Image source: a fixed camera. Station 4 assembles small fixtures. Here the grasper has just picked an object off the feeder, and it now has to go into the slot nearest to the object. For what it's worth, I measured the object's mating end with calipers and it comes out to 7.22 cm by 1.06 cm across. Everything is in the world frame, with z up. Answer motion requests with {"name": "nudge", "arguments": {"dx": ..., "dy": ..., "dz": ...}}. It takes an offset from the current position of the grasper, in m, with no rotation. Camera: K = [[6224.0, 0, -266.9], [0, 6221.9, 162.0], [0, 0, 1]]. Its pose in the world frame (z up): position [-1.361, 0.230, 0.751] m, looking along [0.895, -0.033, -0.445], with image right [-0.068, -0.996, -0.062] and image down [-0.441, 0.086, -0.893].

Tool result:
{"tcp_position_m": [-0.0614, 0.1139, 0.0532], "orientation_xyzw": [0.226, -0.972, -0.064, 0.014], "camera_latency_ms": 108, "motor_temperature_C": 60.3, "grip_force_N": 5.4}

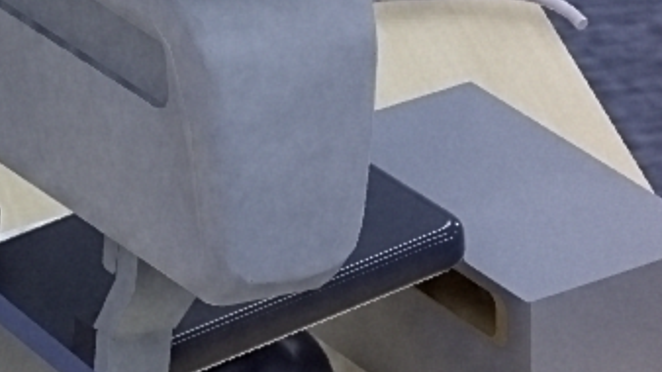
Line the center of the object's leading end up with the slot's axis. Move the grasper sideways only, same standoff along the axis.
{"name": "nudge", "arguments": {"dx": -0.0024, "dy": -0.0011, "dz": -0.0201}}
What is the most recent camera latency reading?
108 ms
